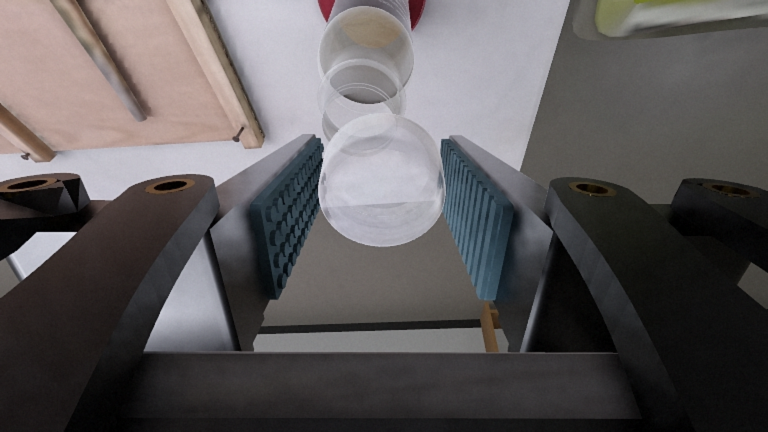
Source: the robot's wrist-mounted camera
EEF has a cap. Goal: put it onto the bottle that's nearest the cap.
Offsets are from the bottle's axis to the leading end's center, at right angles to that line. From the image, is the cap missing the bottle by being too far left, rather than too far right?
No
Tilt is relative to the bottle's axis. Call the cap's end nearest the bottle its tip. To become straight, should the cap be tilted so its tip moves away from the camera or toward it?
It should be tilted so its tip moves toward the camera.
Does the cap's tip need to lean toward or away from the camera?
It needs to lean toward the camera.
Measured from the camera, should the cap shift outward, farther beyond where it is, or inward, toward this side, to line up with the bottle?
Outward
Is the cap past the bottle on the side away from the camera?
No
